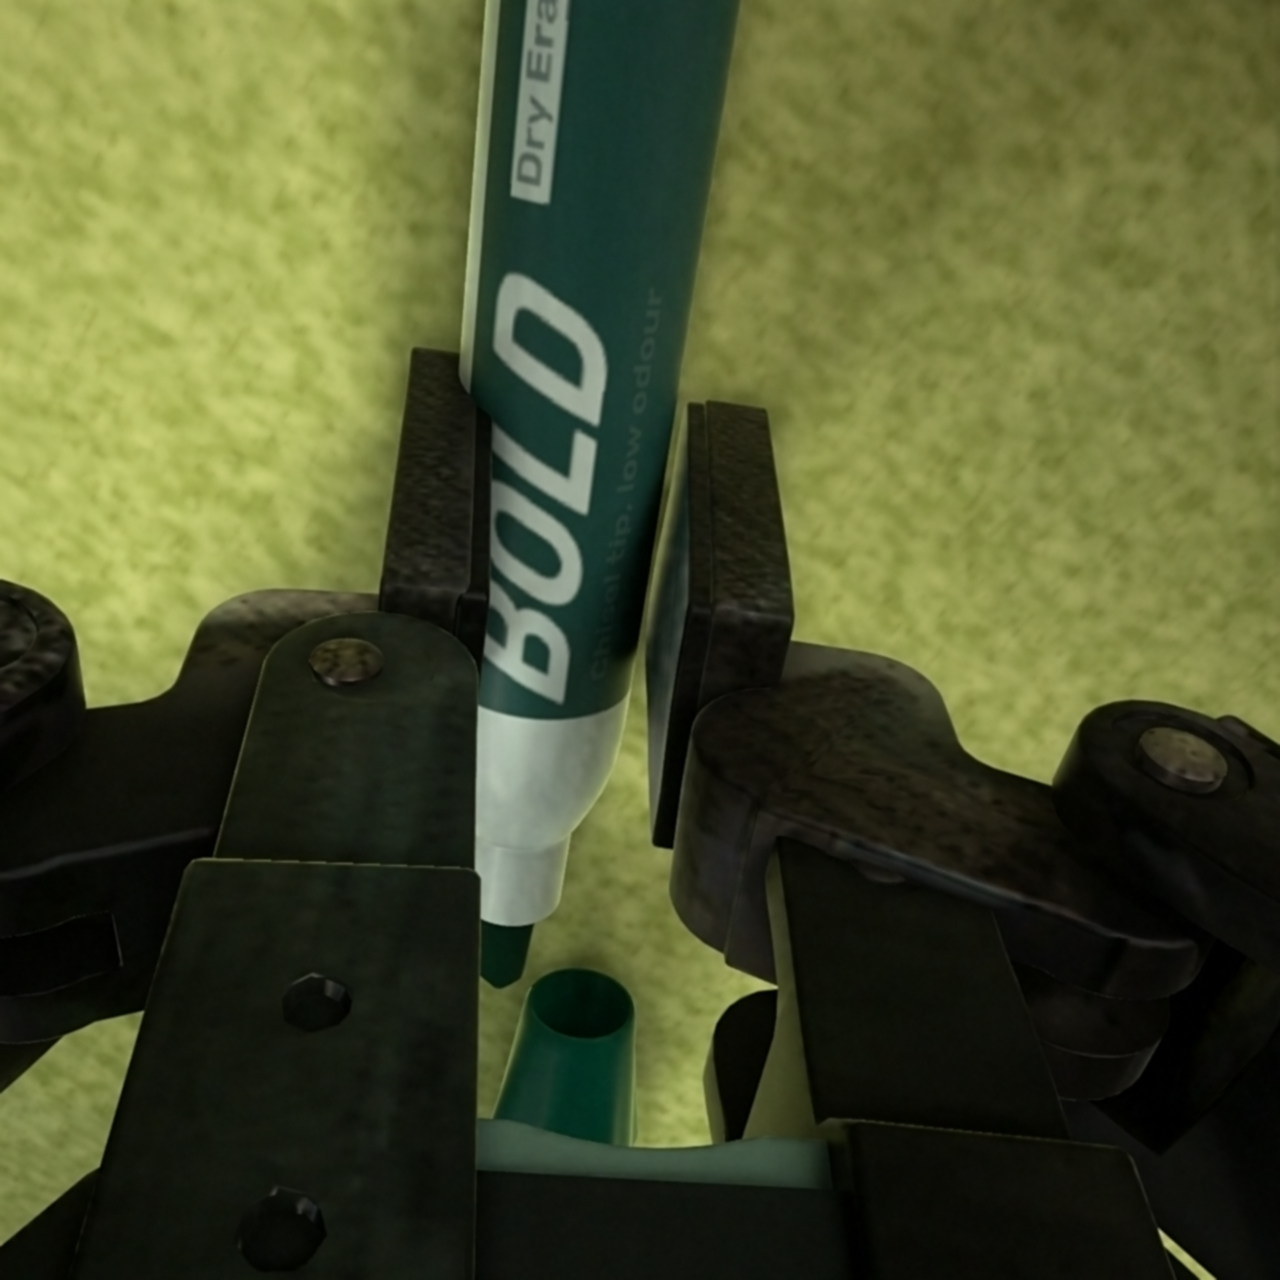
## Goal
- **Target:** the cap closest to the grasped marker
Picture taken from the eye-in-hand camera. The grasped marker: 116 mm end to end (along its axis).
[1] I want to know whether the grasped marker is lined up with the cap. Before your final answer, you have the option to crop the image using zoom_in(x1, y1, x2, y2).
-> zoom_in(140, 730, 690, 1280)
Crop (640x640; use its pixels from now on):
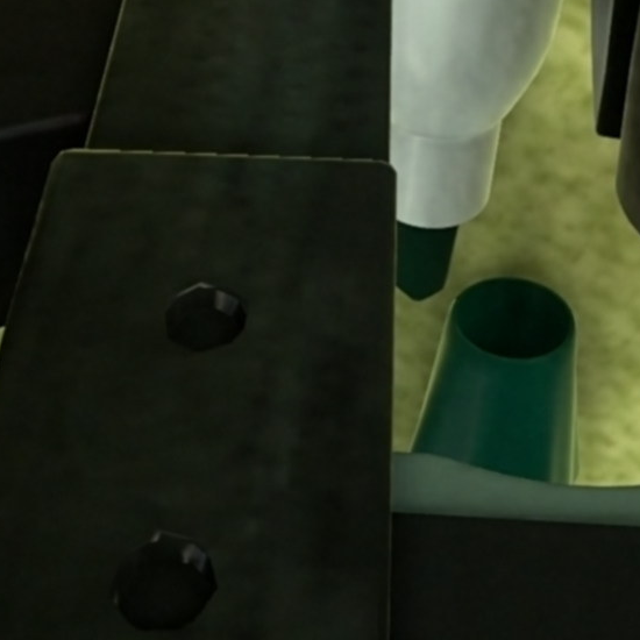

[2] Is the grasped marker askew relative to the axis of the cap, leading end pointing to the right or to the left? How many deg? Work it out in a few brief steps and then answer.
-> Leading end at (417, 295)
20 mm back along its center line: (439, 112)
If it were straight, that would be at (440, 105)
The difference has a component of 0.0 px to the left
At about 12.14 px/mm, that's 0.0 / 12.14 = 0.0 mm
Its rear end leans asin(0.0 / 20) = 0° that way
So: 0°

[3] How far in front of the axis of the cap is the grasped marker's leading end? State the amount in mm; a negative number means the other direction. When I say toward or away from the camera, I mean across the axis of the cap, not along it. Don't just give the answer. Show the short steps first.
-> Leading end at (417, 295), cap at (513, 318)
Gap along the axis ≈ 8.0 mm
Pushed straight in, it lands at (409, 364)
Its miss has a component of 58.9 px toward the viewer
Scale that way ≈ 7.46 px/mm
Offset = 58.9 / 7.46 = 7.9 mm
So: 7.9

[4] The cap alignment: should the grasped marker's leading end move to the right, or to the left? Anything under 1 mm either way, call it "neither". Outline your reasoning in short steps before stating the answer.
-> Leading end at (417, 295), cap at (513, 318)
Gap along the axis ≈ 8.0 mm
Pushed straight in, it lands at (409, 364)
Its miss has a component of 96.5 px to the left
Scale that way ≈ 10.77 px/mm
Offset = 96.5 / 10.77 = 9.0 mm
So: Right

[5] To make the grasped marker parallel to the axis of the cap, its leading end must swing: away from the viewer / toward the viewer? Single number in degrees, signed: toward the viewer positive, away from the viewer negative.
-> 3

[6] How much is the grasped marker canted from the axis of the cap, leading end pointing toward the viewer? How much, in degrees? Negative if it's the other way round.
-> -3
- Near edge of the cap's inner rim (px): (509, 358)
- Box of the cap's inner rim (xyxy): [456, 279, 569, 358]
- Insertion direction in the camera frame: [-0.14, 0.90, 0.42]
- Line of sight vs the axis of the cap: 49°
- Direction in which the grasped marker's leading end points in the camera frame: [-0.14, 0.87, 0.47]
